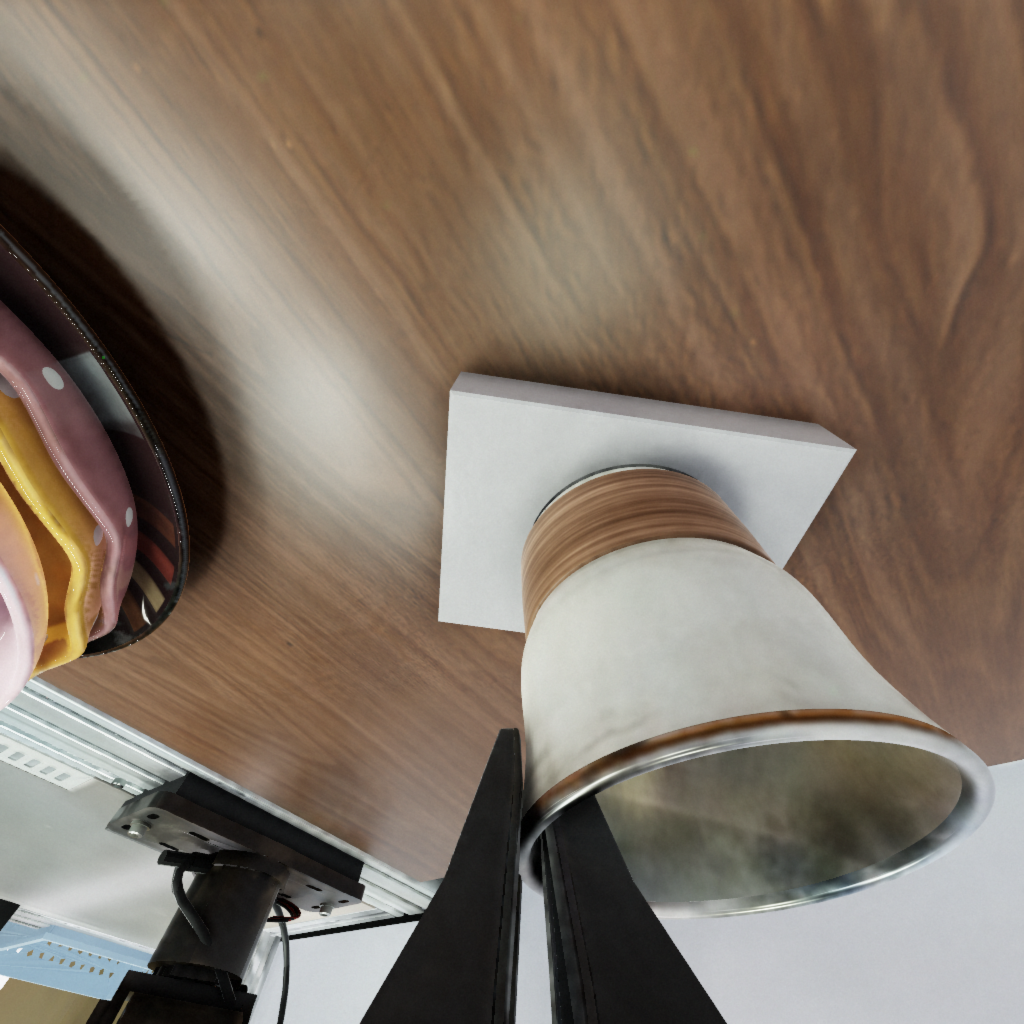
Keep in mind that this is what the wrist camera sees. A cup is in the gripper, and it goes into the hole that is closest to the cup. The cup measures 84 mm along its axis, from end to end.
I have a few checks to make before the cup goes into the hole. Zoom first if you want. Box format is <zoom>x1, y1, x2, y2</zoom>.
<zoom>250, 320, 870, 940</zoom>
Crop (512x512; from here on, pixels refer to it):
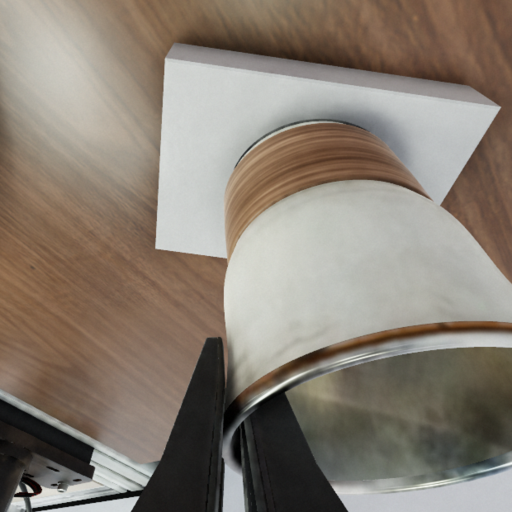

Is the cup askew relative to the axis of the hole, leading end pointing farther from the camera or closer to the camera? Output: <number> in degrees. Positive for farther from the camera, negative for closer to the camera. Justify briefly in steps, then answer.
Leading end at [306, 190]
50 mm back along its center line: [348, 298]
If it were straight, that would be at [334, 295]
The difference has a component of 5.0 px farther from the camera
At about 2.17 px/mm, that's 5.0 / 2.17 = 2.3 mm
Its rear end leans asin(2.3 / 50) = 3° that way, so its leading end points closer to the camera
Final answer: -3

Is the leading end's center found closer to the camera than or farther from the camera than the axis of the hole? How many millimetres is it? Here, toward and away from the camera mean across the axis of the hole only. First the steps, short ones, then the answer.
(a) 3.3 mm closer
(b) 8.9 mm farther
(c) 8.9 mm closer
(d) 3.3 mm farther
Leading end at [306, 190], hole at [310, 192]
Gap along the axis ≈ 9.0 mm
Pushed straight in, it lands at [303, 177]
Its miss has a component of 16.2 px closer to the camera
Scale that way ≈ 1.82 px/mm
Offset = 16.2 / 1.82 = 8.9 mm
Final answer: c

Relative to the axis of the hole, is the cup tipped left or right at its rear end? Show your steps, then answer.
Leading end at [306, 190]
50 mm back along its center line: [348, 298]
If it were straight, that would be at [334, 295]
The difference has a component of 12.8 px right
At about 3.56 px/mm, that's 12.8 / 3.56 = 3.6 mm
Its rear end leans asin(3.6 / 50) = 4° that way, so its leading end points left
Final answer: right

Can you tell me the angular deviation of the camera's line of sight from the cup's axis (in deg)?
42

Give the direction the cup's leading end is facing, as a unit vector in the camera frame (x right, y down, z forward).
[-0.03, -0.55, 0.83]

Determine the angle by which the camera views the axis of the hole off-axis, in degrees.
39
